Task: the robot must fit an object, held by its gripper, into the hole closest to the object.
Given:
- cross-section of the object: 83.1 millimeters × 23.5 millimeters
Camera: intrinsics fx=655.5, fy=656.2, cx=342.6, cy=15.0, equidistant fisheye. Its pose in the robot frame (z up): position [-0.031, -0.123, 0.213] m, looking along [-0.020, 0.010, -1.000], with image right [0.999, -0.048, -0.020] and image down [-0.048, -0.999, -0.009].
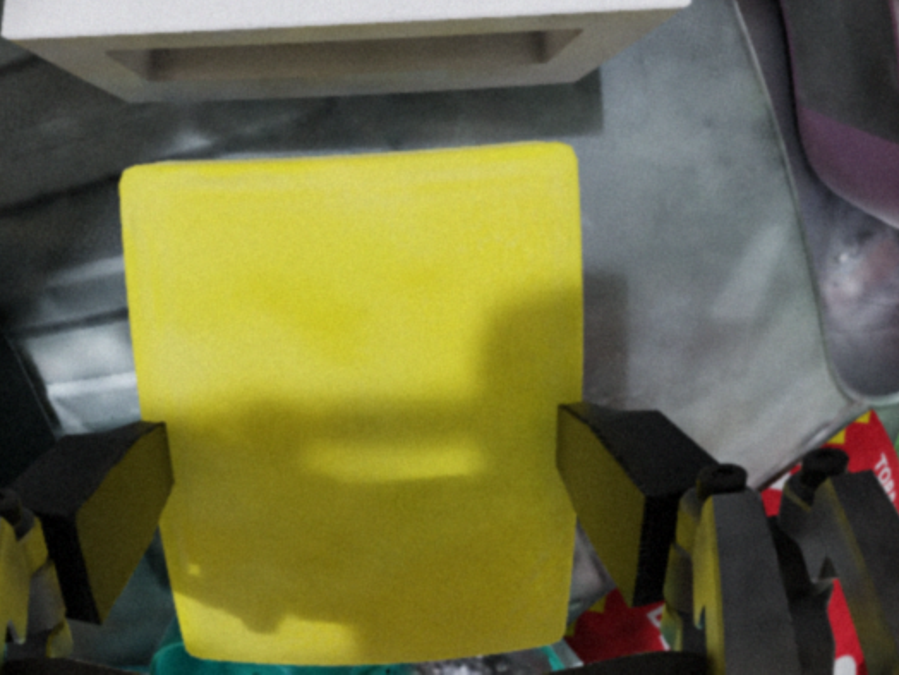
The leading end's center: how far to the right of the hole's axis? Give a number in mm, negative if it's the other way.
-0.3

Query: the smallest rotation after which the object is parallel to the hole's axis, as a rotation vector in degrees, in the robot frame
[-7, 0, -1]

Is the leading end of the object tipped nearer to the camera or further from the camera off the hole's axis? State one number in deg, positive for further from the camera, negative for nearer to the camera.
-7

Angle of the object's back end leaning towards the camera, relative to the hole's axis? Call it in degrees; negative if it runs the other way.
-7

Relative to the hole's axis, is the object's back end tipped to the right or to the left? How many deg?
Right, 1°

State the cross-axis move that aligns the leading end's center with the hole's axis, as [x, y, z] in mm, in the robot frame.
[0.3, 0.1, 0.5]

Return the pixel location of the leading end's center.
(346, 155)

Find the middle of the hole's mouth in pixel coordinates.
(344, 59)

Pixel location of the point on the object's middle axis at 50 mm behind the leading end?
(360, 401)

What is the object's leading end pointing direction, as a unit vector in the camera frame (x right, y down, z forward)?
[-0.06, -0.98, 0.17]

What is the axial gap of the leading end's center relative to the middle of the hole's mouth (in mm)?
18.7 mm

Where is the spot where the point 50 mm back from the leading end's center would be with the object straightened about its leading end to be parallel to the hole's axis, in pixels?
(357, 412)

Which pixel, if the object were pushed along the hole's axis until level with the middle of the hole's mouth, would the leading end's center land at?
(342, 60)

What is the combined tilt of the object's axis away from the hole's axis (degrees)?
7°
